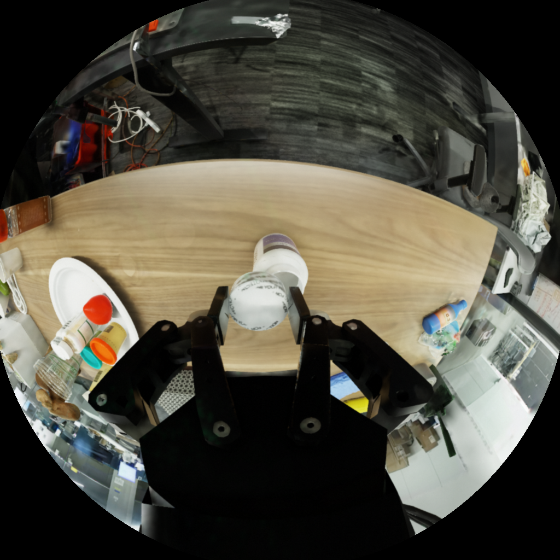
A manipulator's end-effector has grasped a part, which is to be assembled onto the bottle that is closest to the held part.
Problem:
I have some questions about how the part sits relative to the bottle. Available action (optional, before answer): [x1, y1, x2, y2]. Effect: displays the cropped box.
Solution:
[180, 200, 340, 360]
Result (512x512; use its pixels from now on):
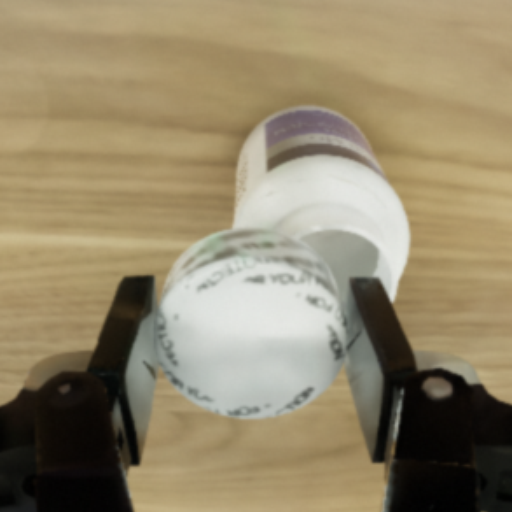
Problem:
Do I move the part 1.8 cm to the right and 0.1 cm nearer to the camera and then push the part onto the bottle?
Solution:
Yes. It's already straight, so go ahead.
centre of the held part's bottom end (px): [250, 304]
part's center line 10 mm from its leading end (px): [251, 328]
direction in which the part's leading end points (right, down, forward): [-0.10, -0.45, 0.89]
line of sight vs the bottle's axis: 29.9°
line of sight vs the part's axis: 30.9°
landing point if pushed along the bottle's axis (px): [250, 297]
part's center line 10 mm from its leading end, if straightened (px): [250, 328]
